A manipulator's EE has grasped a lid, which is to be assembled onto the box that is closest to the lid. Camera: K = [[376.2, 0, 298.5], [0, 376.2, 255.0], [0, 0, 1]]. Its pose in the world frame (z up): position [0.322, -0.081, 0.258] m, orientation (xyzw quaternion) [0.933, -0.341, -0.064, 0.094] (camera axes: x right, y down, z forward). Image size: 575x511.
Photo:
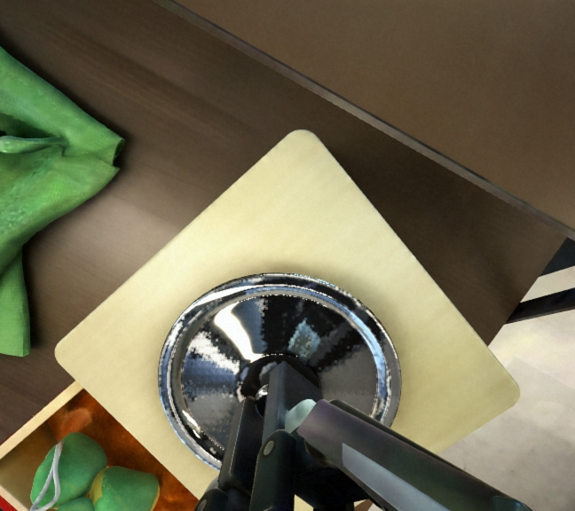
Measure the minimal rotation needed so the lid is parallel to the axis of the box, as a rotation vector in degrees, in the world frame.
[-3, 0, 0]
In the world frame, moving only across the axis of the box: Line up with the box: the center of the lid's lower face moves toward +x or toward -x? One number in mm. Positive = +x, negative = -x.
0
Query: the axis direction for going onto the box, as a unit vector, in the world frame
[0.00, 0.00, -1.00]
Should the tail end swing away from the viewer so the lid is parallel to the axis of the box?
No
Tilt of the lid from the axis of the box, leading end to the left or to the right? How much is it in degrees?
Left, 2°
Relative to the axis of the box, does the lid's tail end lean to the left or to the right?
Right
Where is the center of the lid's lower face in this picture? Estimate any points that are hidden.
(279, 385)
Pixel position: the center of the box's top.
(281, 375)
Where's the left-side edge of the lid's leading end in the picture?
(159, 365)
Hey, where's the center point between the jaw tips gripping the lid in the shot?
(279, 397)
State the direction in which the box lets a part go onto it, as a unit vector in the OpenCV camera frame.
[0.06, -0.22, 0.97]
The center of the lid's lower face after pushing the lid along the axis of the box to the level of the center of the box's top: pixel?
(281, 374)
